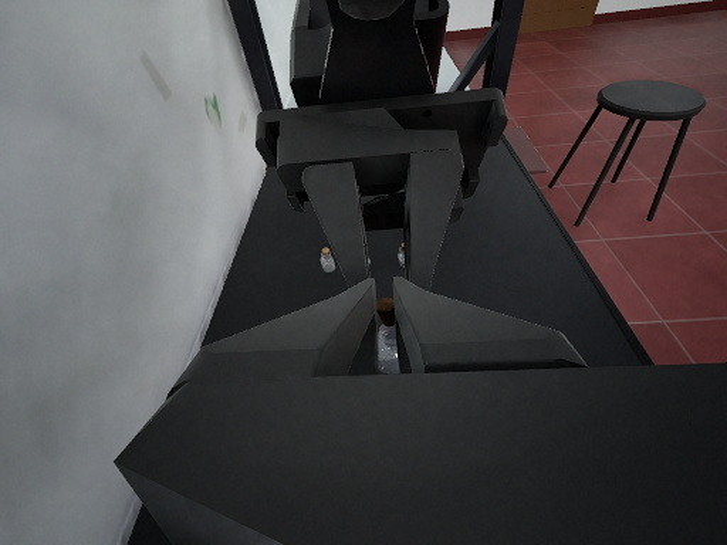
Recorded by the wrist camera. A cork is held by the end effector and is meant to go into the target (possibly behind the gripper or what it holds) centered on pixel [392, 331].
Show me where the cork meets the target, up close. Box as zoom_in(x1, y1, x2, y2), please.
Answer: zoom_in(320, 260, 470, 410)
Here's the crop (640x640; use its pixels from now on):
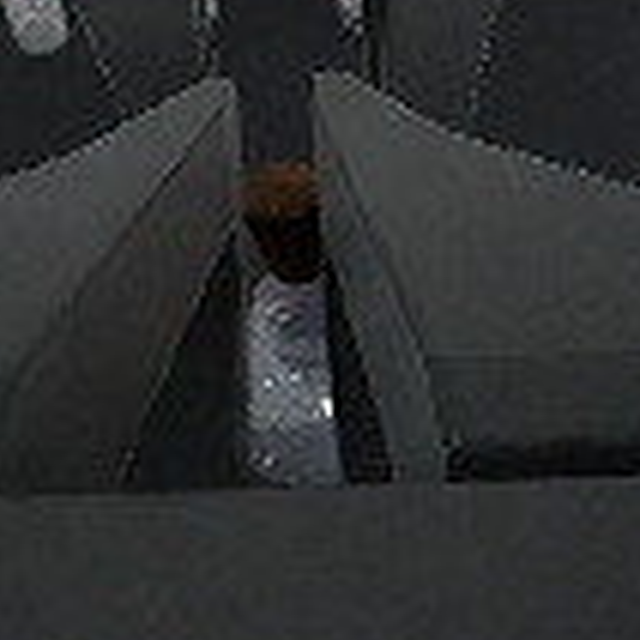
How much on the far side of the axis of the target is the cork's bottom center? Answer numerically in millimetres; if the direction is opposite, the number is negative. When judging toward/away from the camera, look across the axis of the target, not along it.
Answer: 3
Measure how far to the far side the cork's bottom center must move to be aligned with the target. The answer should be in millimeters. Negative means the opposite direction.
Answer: -3
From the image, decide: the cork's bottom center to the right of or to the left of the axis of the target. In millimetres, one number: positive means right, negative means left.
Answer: -1
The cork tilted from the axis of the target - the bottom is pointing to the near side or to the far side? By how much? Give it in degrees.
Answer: Near side, 9.6°
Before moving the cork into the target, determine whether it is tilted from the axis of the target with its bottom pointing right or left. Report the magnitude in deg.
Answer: Right, 10.7°
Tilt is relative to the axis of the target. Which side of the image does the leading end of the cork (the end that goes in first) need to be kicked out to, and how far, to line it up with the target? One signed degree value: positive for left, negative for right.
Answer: 10.7°
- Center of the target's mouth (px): (311, 303)
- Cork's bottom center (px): (303, 268)
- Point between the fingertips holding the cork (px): (277, 146)
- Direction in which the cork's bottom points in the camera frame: [0.28, 0.76, 0.58]
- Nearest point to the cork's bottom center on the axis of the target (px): (310, 296)
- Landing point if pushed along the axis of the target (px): (303, 275)
